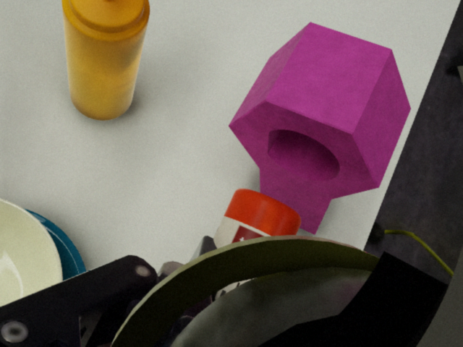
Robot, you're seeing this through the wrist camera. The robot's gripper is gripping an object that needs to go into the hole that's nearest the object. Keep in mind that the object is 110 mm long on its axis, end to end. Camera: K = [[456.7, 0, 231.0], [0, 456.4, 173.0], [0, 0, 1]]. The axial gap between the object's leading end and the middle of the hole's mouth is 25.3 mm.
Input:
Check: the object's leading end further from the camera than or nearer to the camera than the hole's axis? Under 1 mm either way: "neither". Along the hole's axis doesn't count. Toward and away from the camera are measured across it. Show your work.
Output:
Leading end at [269, 201], hole at [300, 156]
Gap along the axis ≈ 25.3 mm
Pushed straight in, it lands at [292, 156]
Its miss has a component of 3.2 px further from the camera
Scale that way ≈ 1.06 px/mm
Offset = 3.2 / 1.06 = 3.0 mm
Answer: Further

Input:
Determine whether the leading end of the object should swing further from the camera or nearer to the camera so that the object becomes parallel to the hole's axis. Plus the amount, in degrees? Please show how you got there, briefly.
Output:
Leading end at [269, 201]
30 mm back along its center line: [240, 265]
If it were straight, that would be at [238, 261]
The difference has a component of 3.9 px further from the camera
At about 0.58 px/mm, that's 3.9 / 0.58 = 6.7 mm
Its tail end leans asin(6.7 / 30) = 13° that way, so its leading end points nearer to the camera
Answer: Further, 13°

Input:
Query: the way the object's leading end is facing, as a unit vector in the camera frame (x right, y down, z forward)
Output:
[0.41, -0.89, 0.18]

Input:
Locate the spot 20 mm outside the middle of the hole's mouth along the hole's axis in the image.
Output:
[281, 192]

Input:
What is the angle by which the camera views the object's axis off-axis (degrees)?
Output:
81°

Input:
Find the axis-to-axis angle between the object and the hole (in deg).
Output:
13°
